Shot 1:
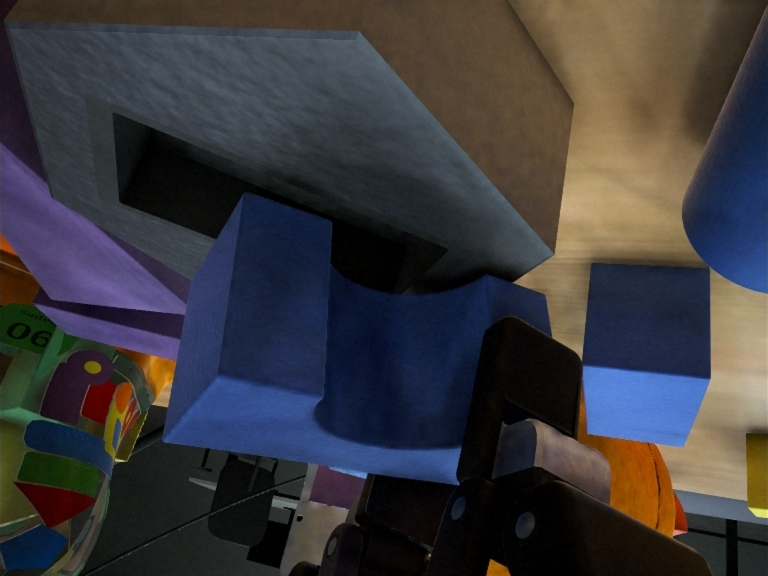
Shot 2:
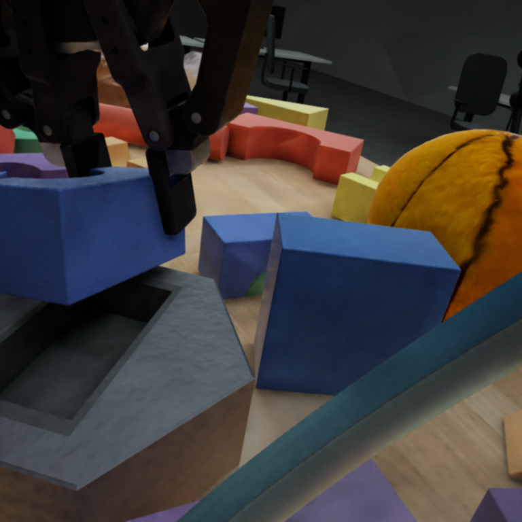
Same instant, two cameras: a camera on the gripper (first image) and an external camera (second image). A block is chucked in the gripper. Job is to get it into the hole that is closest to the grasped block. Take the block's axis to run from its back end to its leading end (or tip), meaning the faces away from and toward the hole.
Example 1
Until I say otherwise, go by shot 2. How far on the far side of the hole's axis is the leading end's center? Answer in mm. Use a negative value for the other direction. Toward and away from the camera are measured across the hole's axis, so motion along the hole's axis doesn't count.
+25.6

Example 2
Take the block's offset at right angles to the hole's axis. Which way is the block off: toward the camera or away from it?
Away from the camera, 25.6 mm.

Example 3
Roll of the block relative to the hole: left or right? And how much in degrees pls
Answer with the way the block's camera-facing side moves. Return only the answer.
9 degrees left

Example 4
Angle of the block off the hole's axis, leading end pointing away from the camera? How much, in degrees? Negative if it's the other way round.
-14

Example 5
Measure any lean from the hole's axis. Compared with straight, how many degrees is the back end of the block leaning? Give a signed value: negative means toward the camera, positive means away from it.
+14°

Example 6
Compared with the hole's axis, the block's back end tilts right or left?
left

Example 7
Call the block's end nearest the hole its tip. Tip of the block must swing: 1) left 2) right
1
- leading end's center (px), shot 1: [371, 287]
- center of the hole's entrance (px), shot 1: [274, 224]
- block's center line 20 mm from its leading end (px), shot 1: [370, 366]
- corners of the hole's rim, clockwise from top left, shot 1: [112, 111], [450, 249], [389, 305], [118, 202]
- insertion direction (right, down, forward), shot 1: [0.23, -0.87, 0.43]
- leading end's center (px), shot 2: [98, 269]
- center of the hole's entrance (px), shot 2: [81, 329]
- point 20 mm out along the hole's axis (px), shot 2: [79, 282]
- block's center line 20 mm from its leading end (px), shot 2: [95, 220]
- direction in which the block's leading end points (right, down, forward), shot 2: [-0.02, 0.96, 0.27]
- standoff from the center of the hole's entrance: 10.0 mm
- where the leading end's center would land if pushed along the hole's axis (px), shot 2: [98, 290]
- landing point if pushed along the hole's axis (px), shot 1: [381, 250]
